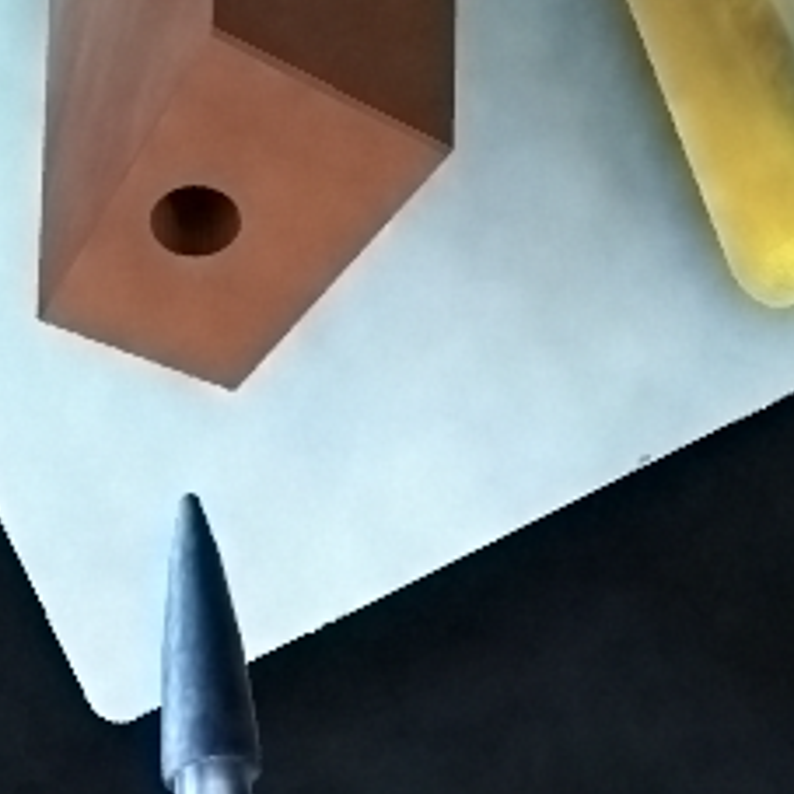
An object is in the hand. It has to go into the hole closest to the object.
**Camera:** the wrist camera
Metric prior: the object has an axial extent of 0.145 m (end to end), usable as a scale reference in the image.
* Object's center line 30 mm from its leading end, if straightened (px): x=180, y=789
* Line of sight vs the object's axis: 56.5°
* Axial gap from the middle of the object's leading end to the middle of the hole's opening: 25 mm
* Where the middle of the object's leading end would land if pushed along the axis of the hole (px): x=196, y=263
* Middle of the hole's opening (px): x=195, y=222

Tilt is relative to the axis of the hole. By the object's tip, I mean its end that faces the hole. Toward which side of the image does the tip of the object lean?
Left

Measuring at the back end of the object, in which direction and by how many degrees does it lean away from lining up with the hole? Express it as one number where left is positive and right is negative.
-6.1°

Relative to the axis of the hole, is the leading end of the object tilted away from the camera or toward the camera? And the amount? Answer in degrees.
Away, 4.3°

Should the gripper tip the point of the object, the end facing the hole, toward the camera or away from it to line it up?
Toward the camera
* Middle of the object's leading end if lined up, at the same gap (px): x=187, y=468

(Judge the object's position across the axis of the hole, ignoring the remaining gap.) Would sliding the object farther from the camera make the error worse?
Yes
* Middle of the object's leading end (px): x=189, y=499
